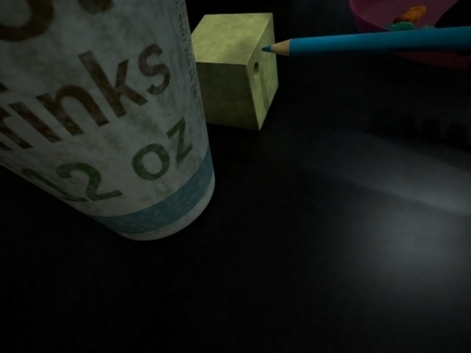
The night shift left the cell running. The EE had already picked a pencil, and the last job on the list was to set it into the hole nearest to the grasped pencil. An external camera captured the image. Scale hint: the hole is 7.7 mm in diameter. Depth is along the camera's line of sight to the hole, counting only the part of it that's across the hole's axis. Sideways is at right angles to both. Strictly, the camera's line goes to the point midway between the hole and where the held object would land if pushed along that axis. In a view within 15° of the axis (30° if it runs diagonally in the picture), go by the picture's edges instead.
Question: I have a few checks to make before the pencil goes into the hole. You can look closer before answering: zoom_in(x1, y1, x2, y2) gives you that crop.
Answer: zoom_in(230, 10, 330, 110)
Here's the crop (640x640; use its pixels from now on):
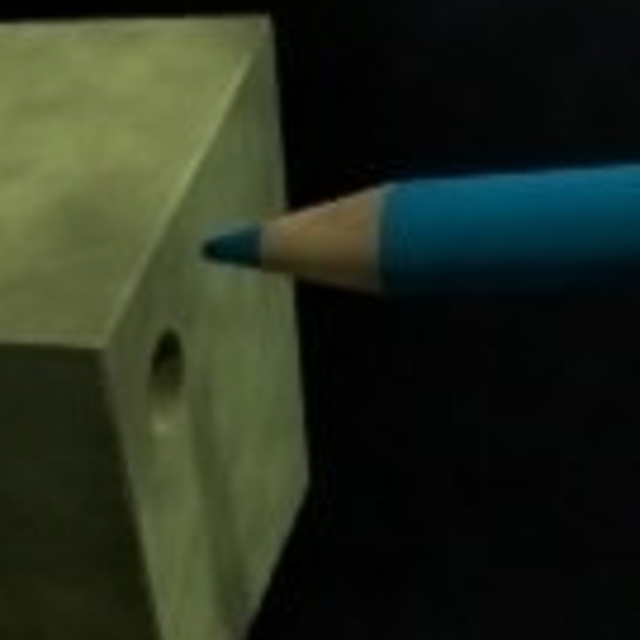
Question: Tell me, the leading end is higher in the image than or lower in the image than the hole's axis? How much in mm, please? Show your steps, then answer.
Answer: Leading end at (201, 250), hole at (166, 382)
Gap along the axis ≈ 2.5 mm
Pushed straight in, it lands at (169, 249)
Its miss has a component of 132.8 px up in the image
Scale that way ≈ 14.42 px/mm
Offset = 132.8 / 14.42 = 9.2 mm
=> higher, 9.2 mm
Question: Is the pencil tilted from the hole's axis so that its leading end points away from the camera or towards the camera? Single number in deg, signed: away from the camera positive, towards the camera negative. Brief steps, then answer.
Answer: Leading end at (201, 250)
20 mm back along its center line: (470, 236)
If it were straight, that would be at (472, 258)
The difference has a component of 3.9 px towards the camera
At about 2.74 px/mm, that's 3.9 / 2.74 = 1.4 mm
Its tail end leans asin(1.4 / 20) = 4° that way, so its leading end points away from the camera
=> +4
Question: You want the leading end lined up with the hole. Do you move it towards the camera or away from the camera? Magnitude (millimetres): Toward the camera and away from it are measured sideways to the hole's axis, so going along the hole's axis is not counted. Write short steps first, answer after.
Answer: Leading end at (201, 250), hole at (166, 382)
Gap along the axis ≈ 2.5 mm
Pushed straight in, it lands at (169, 249)
Its miss has a component of 6.4 px towards the camera
Scale that way ≈ 4.5 px/mm
Offset = 6.4 / 4.5 = 1.4 mm
=> away, 1.4 mm
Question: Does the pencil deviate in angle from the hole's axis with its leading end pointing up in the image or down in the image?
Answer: down
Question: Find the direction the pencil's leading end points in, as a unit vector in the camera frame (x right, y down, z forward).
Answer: [-0.88, -0.19, 0.44]
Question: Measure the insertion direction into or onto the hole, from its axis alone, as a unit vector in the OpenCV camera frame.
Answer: [-0.91, -0.22, 0.36]
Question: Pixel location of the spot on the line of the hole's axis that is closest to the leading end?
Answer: (196, 384)
